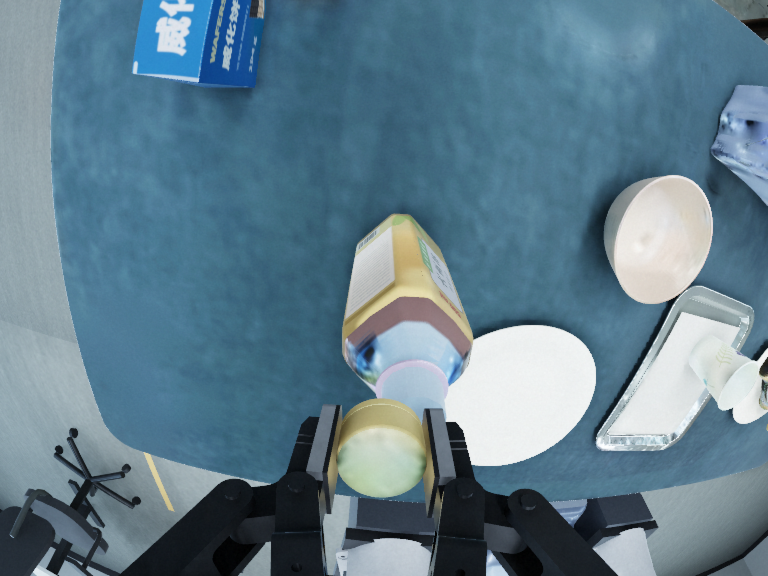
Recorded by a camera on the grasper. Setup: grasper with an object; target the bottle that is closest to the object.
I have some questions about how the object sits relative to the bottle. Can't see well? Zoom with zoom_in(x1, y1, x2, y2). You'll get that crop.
zoom_in(290, 330, 500, 540)
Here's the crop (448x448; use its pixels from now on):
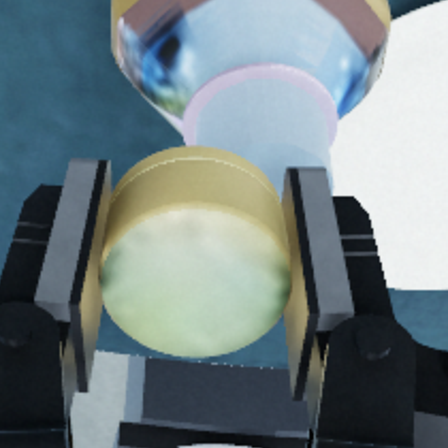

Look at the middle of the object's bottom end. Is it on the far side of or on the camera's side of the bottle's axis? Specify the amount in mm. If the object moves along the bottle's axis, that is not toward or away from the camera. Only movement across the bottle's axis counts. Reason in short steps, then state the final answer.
Leading end at [195, 222], bottle at [266, 192]
Gap along the axis ≈ 13.2 mm
Pushed straight on, it lands at [195, 173]
Its miss has a component of 21.5 px towards the camera
Scale that way ≈ 3.59 px/mm
Offset = 21.5 / 3.59 = 6.0 mm
Final answer: Camera's side, 6.0 mm

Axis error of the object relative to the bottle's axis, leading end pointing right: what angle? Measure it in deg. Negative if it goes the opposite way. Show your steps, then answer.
Leading end at [195, 222]
20 mm back along its center line: [194, 285]
If it were straight, that would be at [193, 307]
The difference has a component of 2.4 px right
At about 6.16 px/mm, that's 2.4 / 6.16 = 0.4 mm
Its rear end leans asin(0.4 / 20) = 1° that way, so its leading end points left
Final answer: -1

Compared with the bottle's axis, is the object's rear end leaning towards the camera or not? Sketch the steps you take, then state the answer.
Leading end at [195, 222]
20 mm back along its center line: [194, 285]
If it were straight, that would be at [193, 307]
The difference has a component of 19.2 px towards the camera
At about 3.67 px/mm, that's 19.2 / 3.67 = 5.2 mm
Its rear end leans asin(5.2 / 20) = 15° that way, so its leading end points away from the camera
Final answer: Yes
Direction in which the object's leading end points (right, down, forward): [0.00, -0.17, 0.99]
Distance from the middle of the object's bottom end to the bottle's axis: 15.0 mm
